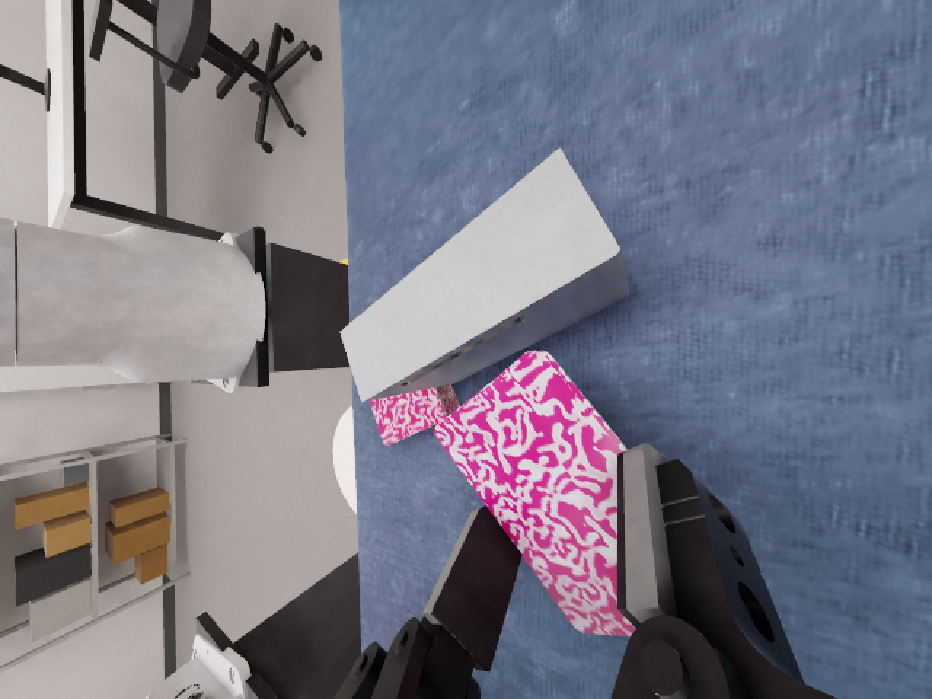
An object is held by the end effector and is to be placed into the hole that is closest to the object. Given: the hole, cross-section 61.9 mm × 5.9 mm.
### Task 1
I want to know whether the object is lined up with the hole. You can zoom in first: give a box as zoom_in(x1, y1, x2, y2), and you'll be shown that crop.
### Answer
zoom_in(230, 169, 760, 699)
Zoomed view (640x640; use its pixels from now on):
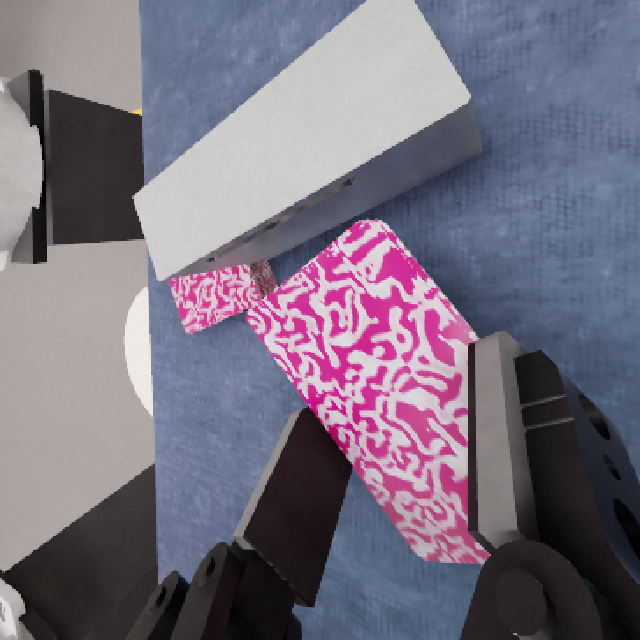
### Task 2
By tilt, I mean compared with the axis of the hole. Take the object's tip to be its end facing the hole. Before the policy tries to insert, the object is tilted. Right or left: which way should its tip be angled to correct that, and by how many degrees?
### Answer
Right, 17 degrees
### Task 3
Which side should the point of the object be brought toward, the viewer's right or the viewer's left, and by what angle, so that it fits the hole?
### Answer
The viewer's right, 17°
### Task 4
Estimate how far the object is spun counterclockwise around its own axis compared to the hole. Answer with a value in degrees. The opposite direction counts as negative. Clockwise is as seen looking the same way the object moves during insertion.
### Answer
11
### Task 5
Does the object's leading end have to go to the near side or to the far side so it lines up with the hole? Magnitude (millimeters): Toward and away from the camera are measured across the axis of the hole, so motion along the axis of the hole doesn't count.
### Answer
Unclear from this view: probably between 2.0 mm to the far side and 13.0 mm to the far side. I'd look again from closer, or from another side.
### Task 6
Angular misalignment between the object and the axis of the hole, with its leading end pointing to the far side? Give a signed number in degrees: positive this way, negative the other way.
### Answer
-4
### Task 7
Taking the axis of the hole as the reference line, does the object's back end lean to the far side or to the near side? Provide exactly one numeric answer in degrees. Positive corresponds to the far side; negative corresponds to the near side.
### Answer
4
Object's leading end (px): (296, 270)
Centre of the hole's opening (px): (271, 225)
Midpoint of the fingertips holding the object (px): (400, 412)
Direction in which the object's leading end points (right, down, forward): [-0.62, -0.77, 0.14]
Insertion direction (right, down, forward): [-0.37, -0.90, 0.22]
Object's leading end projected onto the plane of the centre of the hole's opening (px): (275, 218)
